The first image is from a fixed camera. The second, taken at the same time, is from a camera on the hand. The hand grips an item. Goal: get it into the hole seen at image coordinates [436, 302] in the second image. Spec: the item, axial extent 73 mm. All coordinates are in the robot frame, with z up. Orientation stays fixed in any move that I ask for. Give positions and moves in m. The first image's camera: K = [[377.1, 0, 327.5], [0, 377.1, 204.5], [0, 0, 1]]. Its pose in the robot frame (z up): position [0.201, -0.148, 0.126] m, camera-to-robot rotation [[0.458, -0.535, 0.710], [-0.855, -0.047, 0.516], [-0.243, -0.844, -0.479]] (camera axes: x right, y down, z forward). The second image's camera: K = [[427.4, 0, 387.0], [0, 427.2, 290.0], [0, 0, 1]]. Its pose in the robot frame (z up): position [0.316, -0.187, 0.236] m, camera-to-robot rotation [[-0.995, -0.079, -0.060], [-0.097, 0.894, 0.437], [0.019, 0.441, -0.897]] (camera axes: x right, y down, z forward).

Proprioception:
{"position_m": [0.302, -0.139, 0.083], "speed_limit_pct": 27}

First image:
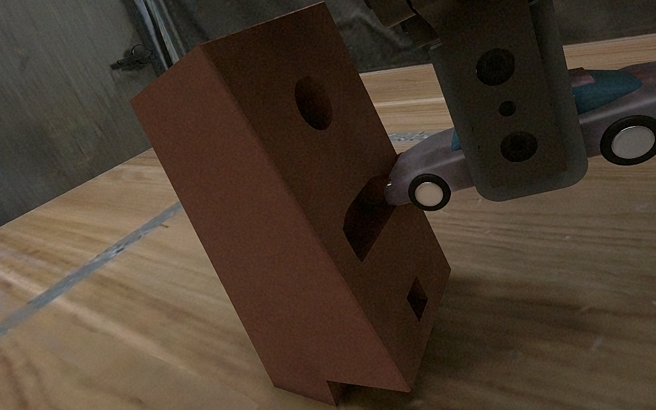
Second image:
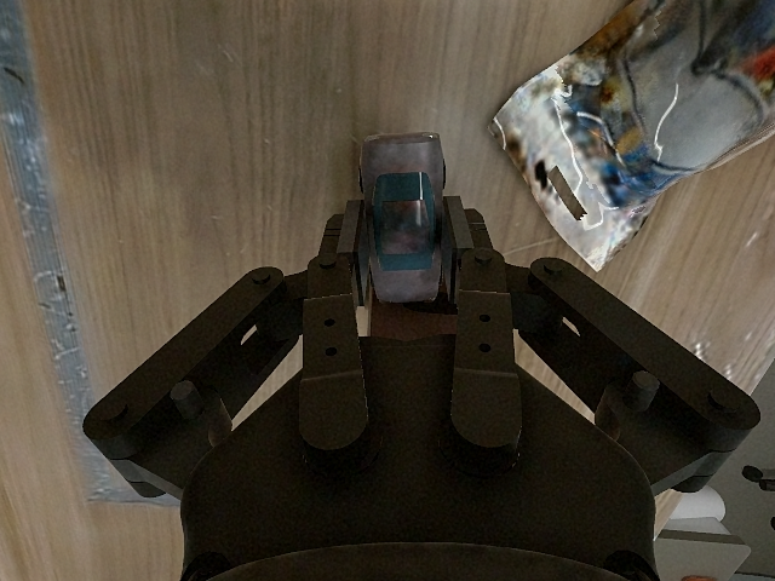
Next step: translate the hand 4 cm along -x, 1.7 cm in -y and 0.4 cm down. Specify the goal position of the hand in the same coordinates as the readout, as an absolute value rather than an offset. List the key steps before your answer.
Now at [0.302, -0.139, 0.083]
Move by [-0.040, -0.017, -0.004]
x: 0.302 - 0.040 = 0.262
y: -0.139 - 0.017 = -0.156
z: 0.083 - 0.004 = 0.079
Final answer: [0.262, -0.156, 0.079]

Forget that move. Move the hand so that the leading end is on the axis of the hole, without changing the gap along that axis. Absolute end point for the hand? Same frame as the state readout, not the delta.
[0.289, -0.140, 0.081]

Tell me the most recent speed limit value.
27%
